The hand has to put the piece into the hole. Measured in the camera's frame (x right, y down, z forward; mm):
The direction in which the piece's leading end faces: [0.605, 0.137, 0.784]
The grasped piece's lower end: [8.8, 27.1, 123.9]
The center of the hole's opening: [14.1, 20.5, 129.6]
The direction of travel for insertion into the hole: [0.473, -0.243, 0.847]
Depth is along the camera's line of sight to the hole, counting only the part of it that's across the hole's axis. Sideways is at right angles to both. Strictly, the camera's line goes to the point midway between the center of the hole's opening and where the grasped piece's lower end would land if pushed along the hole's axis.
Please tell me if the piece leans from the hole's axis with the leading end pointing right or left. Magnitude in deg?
21 deg right

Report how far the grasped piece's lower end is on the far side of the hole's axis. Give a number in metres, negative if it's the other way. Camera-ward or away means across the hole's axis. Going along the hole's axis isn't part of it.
0.0044

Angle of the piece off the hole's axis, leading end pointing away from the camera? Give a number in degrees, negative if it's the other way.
10
